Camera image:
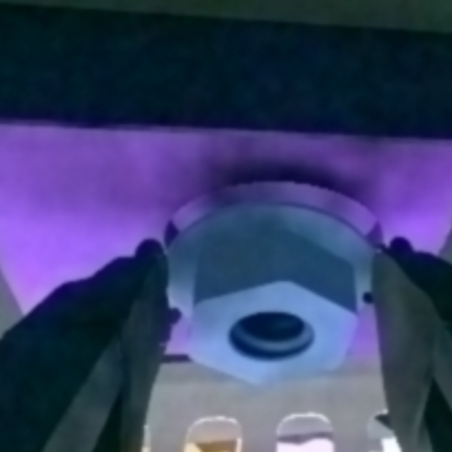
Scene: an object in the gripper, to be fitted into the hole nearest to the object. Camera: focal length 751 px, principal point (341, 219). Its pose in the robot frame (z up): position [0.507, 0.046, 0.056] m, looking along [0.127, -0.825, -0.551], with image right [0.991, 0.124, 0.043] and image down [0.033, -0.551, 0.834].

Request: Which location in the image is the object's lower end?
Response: (271, 272)
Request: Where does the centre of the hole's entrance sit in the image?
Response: (275, 246)
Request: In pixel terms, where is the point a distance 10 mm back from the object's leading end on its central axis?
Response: (271, 324)
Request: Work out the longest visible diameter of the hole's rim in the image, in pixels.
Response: 220 px
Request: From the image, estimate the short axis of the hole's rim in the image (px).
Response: 115 px
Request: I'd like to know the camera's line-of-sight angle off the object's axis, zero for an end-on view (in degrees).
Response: 51°
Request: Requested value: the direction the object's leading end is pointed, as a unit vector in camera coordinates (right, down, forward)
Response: [-0.06, -0.72, 0.69]
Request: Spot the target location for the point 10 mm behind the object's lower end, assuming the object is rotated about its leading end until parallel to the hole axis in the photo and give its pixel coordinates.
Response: (271, 330)
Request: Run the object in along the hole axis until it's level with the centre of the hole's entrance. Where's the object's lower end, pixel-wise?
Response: (272, 218)
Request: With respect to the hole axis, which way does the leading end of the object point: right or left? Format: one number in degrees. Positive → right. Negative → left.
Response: 0
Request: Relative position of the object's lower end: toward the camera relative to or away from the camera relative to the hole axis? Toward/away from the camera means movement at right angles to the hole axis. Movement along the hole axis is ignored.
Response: toward
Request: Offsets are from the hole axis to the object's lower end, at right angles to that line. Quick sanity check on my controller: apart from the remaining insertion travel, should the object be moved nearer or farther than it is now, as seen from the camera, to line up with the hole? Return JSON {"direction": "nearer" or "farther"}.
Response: {"direction": "farther"}
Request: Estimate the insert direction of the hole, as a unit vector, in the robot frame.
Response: [0.00, 0.00, -1.00]
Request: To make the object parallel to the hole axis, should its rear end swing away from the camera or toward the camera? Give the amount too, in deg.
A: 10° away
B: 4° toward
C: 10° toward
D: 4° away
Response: A
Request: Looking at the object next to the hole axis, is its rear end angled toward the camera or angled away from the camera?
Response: toward
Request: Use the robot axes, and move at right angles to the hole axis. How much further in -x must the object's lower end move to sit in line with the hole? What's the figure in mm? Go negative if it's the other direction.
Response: -1.0
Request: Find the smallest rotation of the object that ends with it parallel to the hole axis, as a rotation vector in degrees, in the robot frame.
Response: [10, 0, 0]
